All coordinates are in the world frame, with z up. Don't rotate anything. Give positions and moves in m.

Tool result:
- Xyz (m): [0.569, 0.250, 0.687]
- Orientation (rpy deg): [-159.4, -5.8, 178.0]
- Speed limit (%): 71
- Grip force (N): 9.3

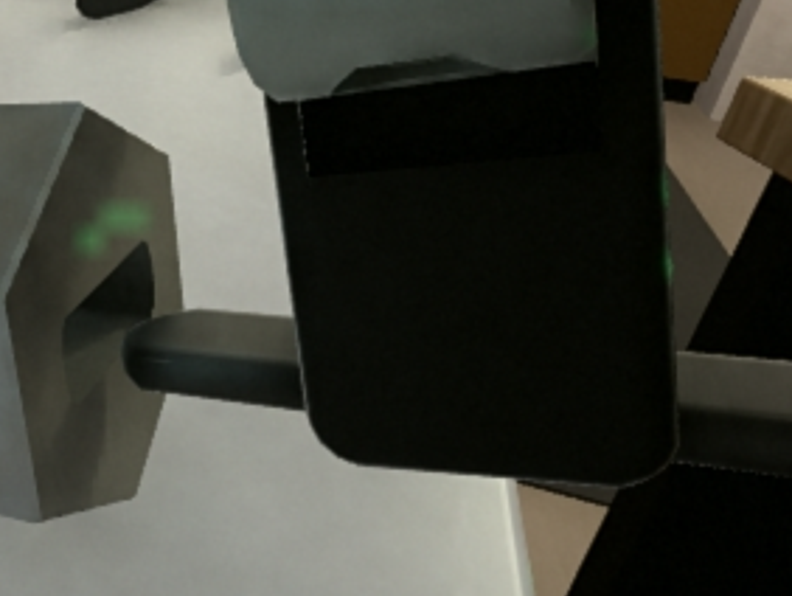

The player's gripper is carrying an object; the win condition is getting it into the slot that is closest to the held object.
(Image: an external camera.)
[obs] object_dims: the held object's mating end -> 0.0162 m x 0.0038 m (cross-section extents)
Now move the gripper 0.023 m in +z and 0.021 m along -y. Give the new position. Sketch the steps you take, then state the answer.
Now at [0.569, 0.250, 0.687]
Move by [0.000, -0.021, 0.023]
x: 0.569 + 0.000 = 0.569
y: 0.250 - 0.021 = 0.229
z: 0.687 + 0.023 = 0.710
Final answer: [0.569, 0.229, 0.710]
